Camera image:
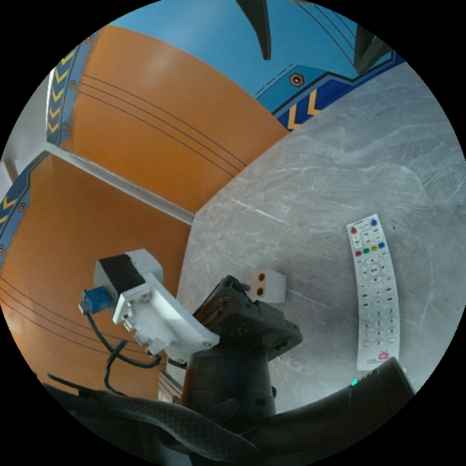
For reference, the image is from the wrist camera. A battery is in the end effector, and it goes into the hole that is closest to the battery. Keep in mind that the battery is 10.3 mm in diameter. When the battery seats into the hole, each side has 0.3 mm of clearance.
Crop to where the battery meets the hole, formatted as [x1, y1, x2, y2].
[200, 250, 300, 350]
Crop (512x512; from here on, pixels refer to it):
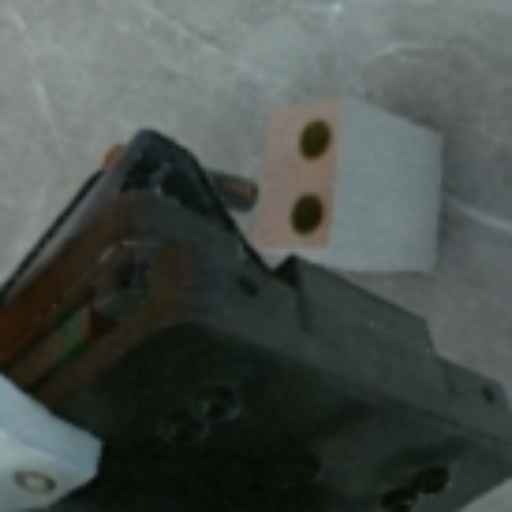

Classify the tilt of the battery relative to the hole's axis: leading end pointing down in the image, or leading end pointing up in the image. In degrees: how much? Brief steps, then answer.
Leading end at (245, 196)
30 mm back along its center line: (158, 175)
If it were straight, that would be at (154, 169)
The difference has a component of 5.0 px down in the image
At about 4.16 px/mm, that's 5.0 / 4.16 = 1.2 mm
Its tail end leans asin(1.2 / 30) = 2° that way, so its leading end points up in the image
Answer: Up, 2°

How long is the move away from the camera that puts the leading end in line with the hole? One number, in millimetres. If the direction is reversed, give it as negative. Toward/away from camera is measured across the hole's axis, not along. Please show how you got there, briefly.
Leading end at (245, 196), hole at (306, 214)
Gap along the axis ≈ 23.8 mm
Pushed straight in, it lands at (306, 212)
Its miss has a component of 0.4 px farther from the camera
Scale that way ≈ 2.61 px/mm
Offset = 0.4 / 2.61 = 0.2 mm
Answer: -0.2
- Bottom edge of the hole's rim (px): (301, 232)
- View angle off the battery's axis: 44°
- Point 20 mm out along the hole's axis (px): (255, 200)
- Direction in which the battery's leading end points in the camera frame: [0.73, 0.37, 0.57]
